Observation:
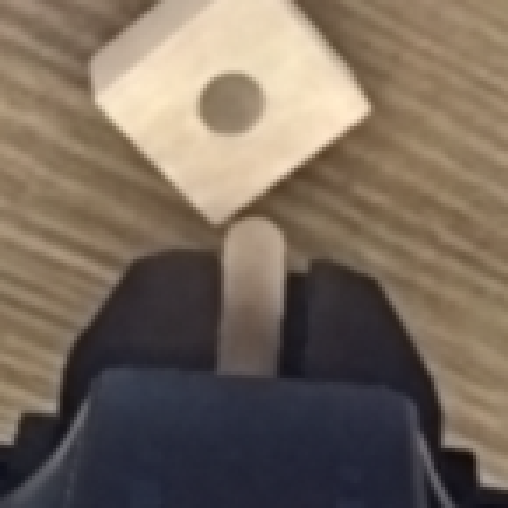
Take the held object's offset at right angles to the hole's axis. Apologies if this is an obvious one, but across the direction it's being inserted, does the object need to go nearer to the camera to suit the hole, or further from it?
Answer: nearer
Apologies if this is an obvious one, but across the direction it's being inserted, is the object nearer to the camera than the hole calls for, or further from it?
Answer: further
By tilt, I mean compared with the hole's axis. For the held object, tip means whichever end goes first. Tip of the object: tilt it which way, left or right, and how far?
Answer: 11° to the left
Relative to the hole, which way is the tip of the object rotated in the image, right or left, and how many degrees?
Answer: Right, 11 degrees
